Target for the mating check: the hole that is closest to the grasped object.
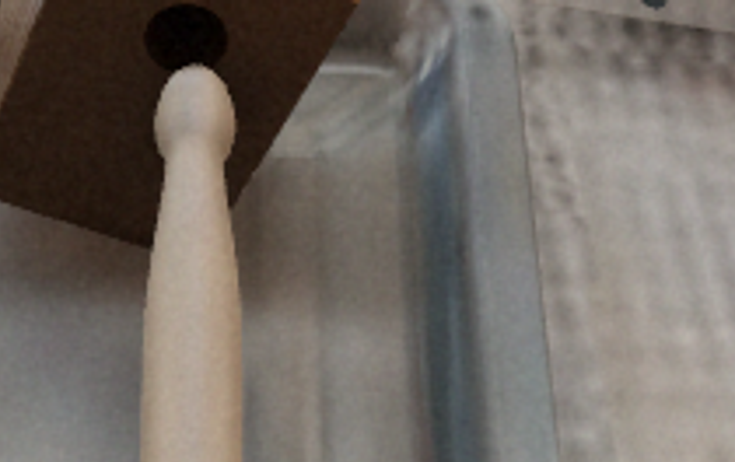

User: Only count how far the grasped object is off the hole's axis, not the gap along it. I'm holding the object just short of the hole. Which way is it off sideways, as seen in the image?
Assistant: Right.

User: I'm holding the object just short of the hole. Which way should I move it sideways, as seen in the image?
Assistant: Left.

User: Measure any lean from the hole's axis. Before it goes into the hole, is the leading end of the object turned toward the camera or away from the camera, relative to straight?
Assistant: toward

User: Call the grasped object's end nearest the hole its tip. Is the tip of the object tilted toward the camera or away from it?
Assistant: toward

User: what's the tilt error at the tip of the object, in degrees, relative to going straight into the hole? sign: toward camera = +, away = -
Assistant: +5°
